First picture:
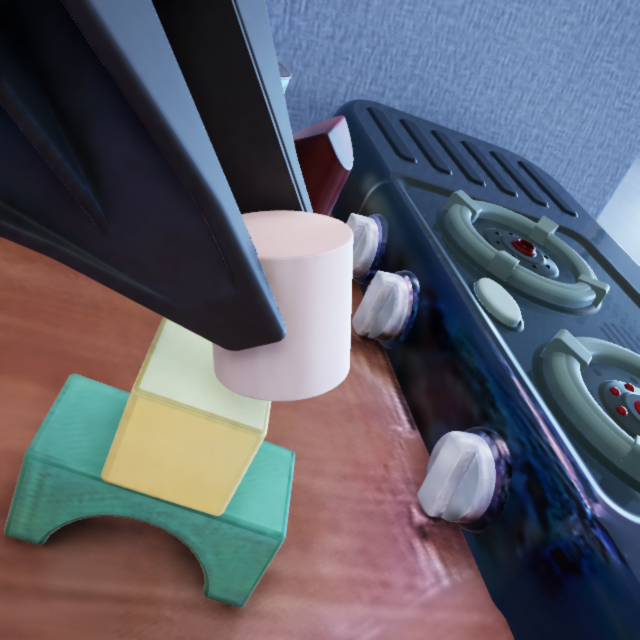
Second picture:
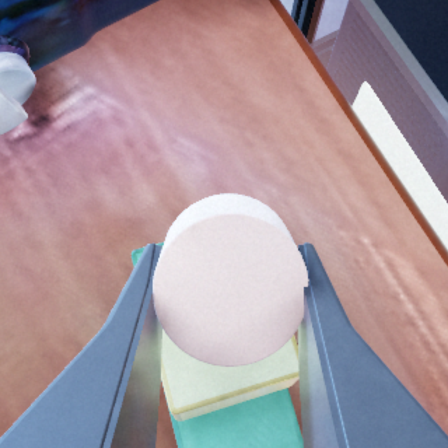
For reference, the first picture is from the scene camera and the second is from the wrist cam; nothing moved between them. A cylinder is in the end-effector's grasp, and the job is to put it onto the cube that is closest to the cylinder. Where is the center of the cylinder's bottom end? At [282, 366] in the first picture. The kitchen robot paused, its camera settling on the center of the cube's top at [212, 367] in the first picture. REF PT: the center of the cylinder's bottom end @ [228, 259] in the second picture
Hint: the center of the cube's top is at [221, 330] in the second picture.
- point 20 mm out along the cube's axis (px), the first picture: [243, 297]
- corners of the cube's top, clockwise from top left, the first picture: [164, 307], [280, 349], [268, 436], [131, 390]
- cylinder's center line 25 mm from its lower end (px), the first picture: [280, 255]
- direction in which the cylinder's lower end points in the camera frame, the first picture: [-0.01, 0.90, 0.43]
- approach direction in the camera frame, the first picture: [-0.39, 0.76, 0.51]
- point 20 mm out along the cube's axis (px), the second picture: [223, 315]
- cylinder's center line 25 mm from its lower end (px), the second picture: [230, 284]
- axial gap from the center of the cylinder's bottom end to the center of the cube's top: 11 mm
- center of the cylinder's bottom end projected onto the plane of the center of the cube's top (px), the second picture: [227, 269]
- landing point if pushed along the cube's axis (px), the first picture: [264, 401]
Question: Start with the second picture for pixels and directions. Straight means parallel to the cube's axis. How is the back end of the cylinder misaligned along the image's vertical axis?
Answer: Tilted down
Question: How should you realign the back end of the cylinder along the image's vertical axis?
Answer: Tilt it up
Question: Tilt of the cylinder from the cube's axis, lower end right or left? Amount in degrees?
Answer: right, 0.4°
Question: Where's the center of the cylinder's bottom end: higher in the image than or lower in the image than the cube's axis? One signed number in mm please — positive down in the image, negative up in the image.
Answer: -14
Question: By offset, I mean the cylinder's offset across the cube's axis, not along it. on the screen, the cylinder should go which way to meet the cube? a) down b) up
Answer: a
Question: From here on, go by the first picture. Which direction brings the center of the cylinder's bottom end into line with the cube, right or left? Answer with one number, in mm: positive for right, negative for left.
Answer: -13
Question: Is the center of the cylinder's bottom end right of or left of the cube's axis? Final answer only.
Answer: right
